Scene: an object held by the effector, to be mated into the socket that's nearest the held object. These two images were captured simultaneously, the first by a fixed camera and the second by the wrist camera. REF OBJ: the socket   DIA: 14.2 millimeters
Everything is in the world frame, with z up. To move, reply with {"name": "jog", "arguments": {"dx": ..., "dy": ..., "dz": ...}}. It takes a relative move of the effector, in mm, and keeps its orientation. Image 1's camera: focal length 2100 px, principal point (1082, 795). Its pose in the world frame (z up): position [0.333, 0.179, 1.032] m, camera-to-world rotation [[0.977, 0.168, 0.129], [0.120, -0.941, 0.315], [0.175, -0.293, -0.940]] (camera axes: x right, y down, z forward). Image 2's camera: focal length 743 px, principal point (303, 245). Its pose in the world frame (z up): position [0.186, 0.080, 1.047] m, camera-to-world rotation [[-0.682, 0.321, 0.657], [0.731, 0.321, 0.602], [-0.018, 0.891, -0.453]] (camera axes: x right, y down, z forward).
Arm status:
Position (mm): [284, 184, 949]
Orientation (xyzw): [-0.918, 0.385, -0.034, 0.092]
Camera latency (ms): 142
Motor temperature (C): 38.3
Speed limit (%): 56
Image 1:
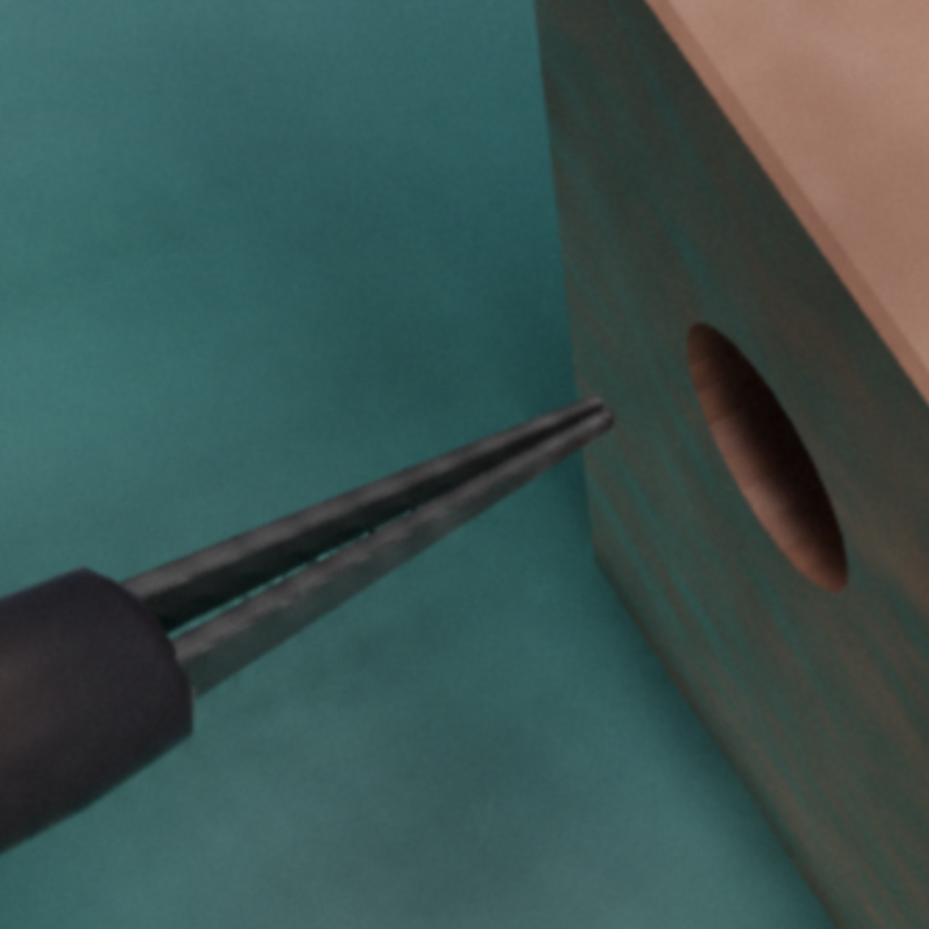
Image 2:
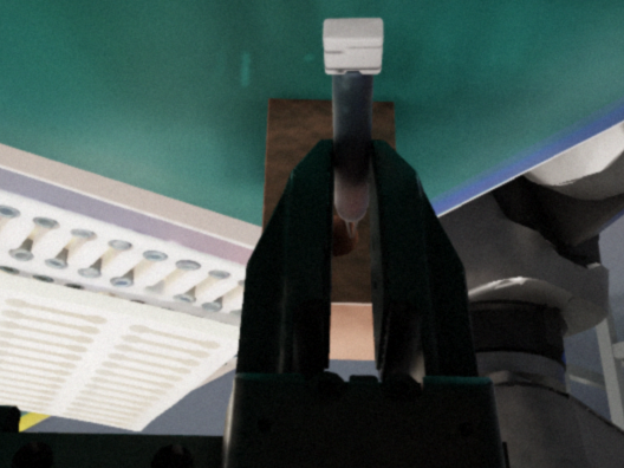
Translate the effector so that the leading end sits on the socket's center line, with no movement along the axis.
{"name": "jog", "arguments": {"dx": 3, "dy": -3, "dz": -3}}
